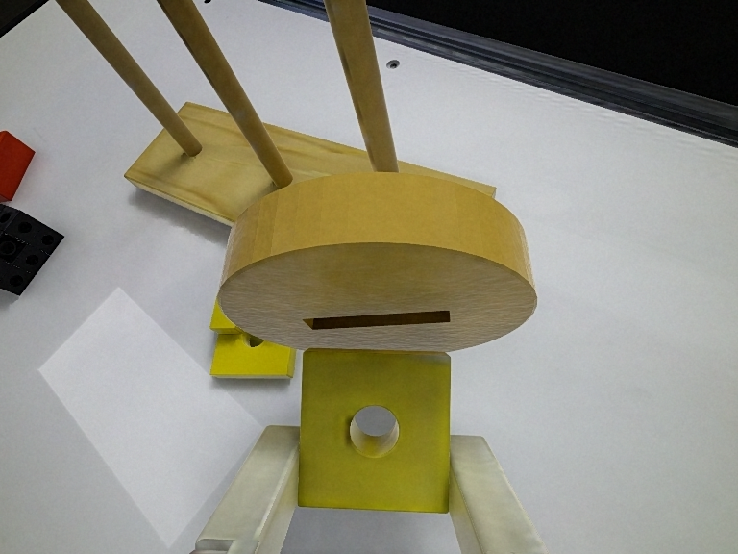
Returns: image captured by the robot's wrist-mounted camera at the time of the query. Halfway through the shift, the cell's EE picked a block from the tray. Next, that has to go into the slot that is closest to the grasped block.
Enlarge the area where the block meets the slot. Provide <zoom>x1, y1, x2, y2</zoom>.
<zoom>240, 180, 590, 530</zoom>
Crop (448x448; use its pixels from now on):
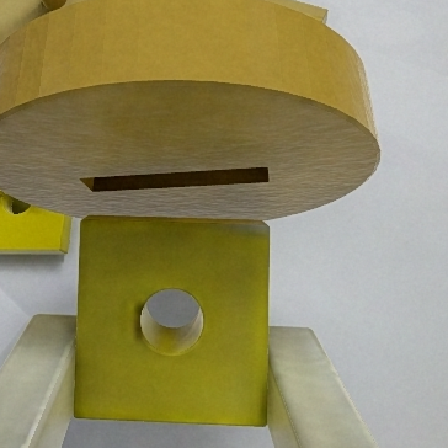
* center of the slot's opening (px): [174, 180]
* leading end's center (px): [174, 219]
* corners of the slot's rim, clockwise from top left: [78, 178], [267, 166], [269, 182], [92, 191]
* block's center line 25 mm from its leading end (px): [172, 313]
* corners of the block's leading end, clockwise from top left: [79, 219], [86, 214], [264, 219], [270, 224]
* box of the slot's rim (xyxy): [78, 166, 269, 191]
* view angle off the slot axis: 71°
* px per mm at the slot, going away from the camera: 1.2
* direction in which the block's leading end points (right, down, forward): [0.03, -1.00, 0.05]
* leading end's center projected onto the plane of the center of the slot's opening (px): [174, 180]

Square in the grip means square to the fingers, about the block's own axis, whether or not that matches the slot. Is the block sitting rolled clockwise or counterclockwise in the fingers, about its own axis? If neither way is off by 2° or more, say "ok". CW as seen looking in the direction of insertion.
ok

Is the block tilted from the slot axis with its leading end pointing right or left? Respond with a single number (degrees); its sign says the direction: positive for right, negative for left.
1

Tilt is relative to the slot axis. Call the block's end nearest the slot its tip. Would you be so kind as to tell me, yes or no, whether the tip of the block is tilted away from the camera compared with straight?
No

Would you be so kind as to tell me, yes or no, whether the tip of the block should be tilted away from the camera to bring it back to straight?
Yes

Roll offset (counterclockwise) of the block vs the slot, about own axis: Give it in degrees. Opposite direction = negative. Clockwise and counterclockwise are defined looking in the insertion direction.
-10

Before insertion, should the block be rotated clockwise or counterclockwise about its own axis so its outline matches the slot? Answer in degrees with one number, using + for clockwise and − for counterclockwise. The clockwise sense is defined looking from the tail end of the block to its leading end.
-10
